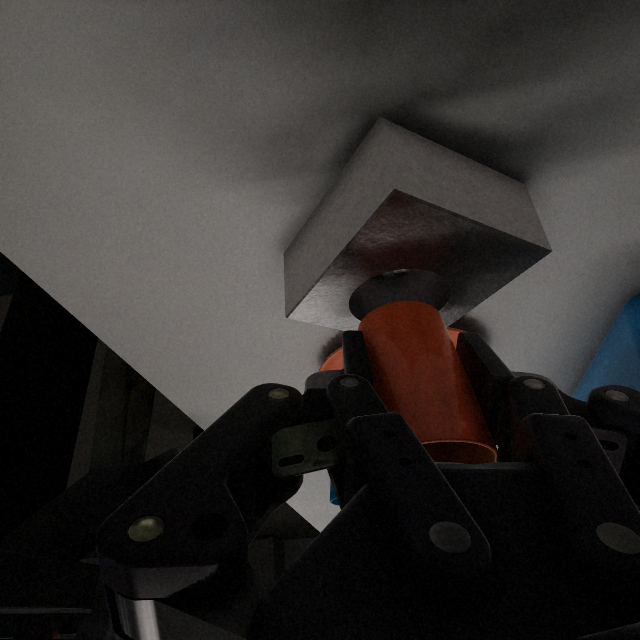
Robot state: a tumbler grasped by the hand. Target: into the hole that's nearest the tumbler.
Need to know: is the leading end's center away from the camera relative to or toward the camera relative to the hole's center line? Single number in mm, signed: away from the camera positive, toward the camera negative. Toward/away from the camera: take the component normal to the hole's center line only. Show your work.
Leading end at (399, 326), hole at (399, 300)
Gap along the axis ≈ 9.0 mm
Pushed straight in, it lands at (395, 305)
Its miss has a component of 4.8 px away from the camera
Scale that way ≈ 1.47 px/mm
Offset = 4.8 / 1.47 = 3.3 mm
Answer: 3.3
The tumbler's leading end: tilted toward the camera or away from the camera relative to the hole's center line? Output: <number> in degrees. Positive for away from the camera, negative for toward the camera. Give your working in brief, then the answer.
If it were straight, the tumbler would be seen about 60° from end-on
It's seen about 54° from end-on
Its rear end leans 60 - 54 = 6° toward the camera, so its leading end points away from the camera
Answer: 6
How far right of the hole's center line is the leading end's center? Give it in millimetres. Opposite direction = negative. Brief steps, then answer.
Leading end at (399, 326), hole at (399, 300)
Gap along the axis ≈ 9.0 mm
Pushed straight in, it lands at (395, 305)
Its miss has a component of 4.5 px left
Scale that way ≈ 2.76 px/mm
Offset = 4.5 / 2.76 = 1.6 mm
Answer: -1.6
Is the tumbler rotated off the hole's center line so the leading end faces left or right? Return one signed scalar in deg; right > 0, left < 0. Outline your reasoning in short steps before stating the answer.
Leading end at (399, 326)
30 mm back along its center line: (414, 400)
If it were straight, that would be at (412, 404)
The difference has a component of 2.4 px right
At about 3.11 px/mm, that's 2.4 / 3.11 = 0.8 mm
Its rear end leans asin(0.8 / 30) = 2° that way, so its leading end points left
Answer: -2
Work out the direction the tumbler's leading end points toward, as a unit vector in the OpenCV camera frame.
[-0.06, -0.79, 0.61]
